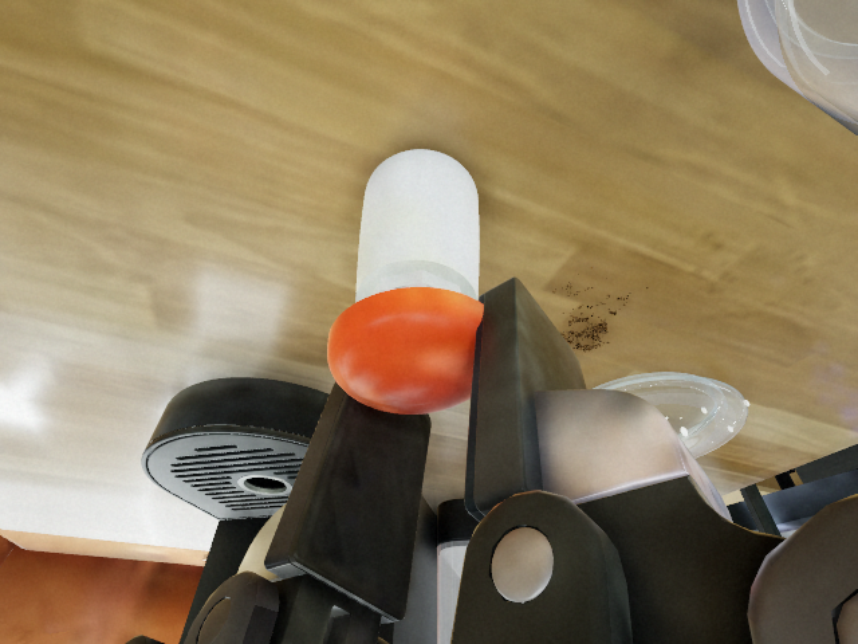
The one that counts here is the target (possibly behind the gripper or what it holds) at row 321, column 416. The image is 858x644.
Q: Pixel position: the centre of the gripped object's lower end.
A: (415, 342)
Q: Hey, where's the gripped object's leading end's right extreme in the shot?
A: (498, 340)
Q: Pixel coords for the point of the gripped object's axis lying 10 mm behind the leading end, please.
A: (418, 394)
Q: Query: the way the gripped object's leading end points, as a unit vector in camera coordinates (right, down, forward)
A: [-0.07, -0.79, 0.61]
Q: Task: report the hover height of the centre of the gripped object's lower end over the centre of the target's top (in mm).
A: 18
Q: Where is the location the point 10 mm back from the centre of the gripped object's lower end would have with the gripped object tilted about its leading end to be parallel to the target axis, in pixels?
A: (413, 392)
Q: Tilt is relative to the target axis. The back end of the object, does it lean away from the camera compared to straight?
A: Yes
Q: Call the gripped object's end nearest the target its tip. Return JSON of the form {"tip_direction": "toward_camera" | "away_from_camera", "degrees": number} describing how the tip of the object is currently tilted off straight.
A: {"tip_direction": "toward_camera", "degrees": 4.1}
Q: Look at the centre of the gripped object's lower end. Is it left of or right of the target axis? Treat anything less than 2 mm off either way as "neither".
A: neither
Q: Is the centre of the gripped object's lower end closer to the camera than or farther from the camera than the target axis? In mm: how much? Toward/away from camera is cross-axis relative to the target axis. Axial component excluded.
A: 15 mm closer
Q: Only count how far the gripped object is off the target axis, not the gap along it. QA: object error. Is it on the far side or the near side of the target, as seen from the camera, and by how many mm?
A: Near side, 15 mm
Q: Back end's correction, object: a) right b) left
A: b
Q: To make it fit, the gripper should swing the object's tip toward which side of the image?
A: Right
